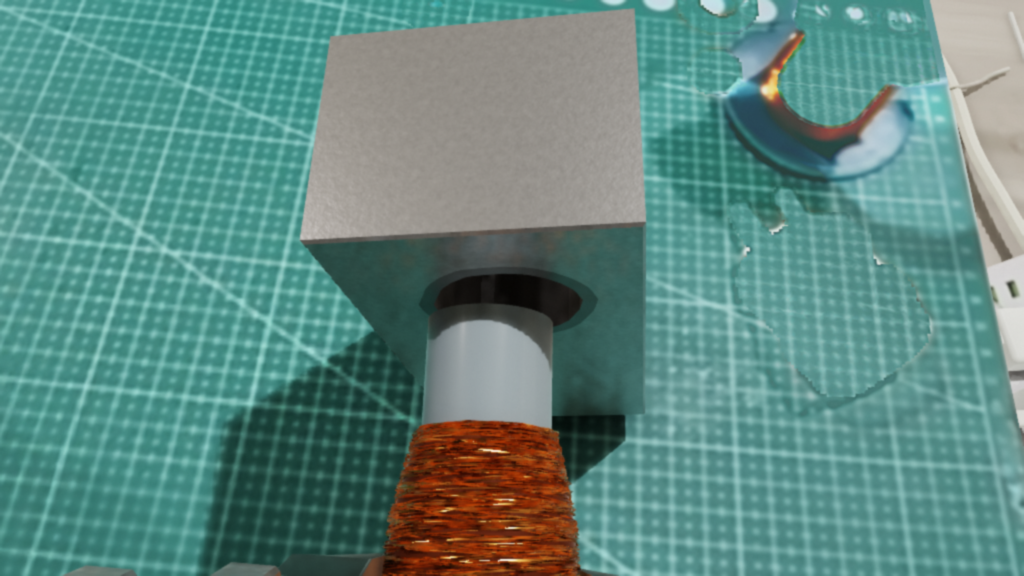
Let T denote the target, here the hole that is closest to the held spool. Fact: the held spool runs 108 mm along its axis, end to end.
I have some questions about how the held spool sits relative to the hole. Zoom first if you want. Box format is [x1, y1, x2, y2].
[220, 76, 720, 576]
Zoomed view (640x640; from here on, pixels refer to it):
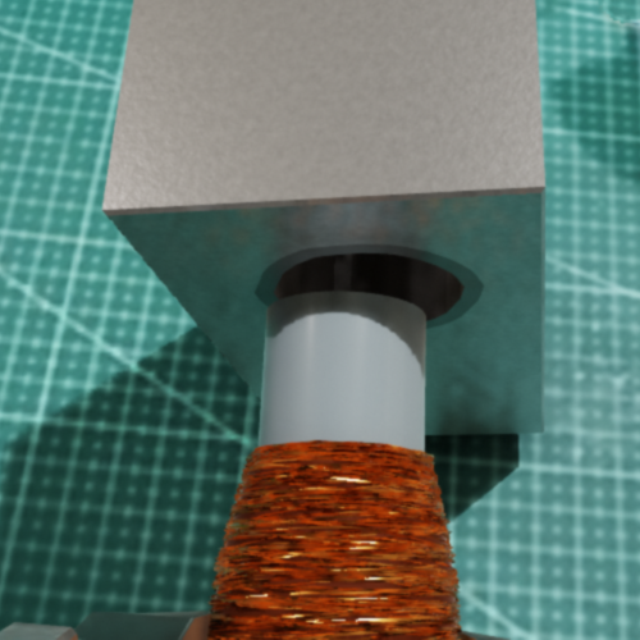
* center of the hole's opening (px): (368, 293)
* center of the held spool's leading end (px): (346, 315)
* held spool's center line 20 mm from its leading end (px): (341, 443)
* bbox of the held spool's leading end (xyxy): [266, 291, 425, 337]
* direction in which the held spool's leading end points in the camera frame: [0.03, -0.94, 0.33]
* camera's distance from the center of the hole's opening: 16.1 cm
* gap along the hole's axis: 4 mm
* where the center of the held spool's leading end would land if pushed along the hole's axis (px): (347, 291)
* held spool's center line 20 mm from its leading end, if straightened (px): (341, 441)

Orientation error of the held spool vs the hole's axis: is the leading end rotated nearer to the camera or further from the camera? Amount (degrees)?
5 degrees nearer

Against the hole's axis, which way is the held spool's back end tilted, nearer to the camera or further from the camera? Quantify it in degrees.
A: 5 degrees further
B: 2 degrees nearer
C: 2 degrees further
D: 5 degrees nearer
A

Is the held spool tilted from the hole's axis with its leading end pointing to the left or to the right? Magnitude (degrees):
0 degrees

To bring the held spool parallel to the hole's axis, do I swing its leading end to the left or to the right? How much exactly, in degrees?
0 degrees
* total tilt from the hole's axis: 5 degrees
